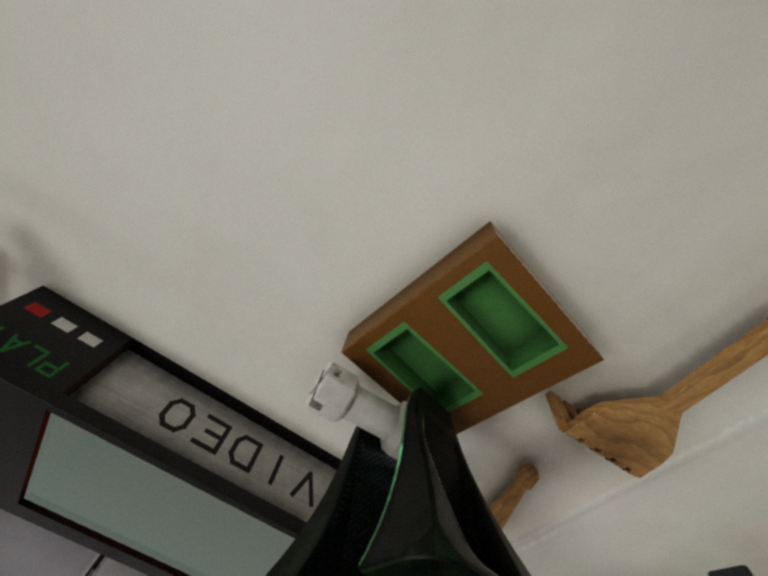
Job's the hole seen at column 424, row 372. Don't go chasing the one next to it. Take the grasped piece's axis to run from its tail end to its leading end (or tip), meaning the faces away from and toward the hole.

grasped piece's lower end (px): (369, 390)
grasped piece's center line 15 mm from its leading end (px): (363, 417)
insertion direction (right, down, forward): [0.13, -0.47, 0.87]
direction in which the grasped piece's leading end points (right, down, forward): [0.12, -0.48, 0.87]
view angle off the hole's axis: 42°
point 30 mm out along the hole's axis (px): (421, 425)
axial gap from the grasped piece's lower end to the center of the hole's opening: 12.5 mm
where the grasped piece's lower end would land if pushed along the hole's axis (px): (374, 370)
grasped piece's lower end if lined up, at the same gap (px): (423, 392)
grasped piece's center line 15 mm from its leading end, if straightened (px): (363, 416)

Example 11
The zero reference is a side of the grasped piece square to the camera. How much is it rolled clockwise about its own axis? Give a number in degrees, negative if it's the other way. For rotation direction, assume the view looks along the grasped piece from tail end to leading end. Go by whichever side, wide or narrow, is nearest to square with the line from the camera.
23

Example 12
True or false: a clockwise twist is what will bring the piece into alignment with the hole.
True

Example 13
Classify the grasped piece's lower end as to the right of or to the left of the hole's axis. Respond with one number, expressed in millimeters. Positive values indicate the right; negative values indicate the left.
-23.3

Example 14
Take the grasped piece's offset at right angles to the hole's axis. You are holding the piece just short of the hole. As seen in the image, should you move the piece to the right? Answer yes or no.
Yes

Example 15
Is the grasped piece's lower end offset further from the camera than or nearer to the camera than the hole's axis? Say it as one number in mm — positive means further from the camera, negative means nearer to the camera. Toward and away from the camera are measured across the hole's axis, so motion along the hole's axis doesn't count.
3.4

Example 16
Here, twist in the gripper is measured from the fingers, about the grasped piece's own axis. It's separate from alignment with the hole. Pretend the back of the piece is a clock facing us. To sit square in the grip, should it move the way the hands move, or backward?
It should move the way the hands move, 15°.
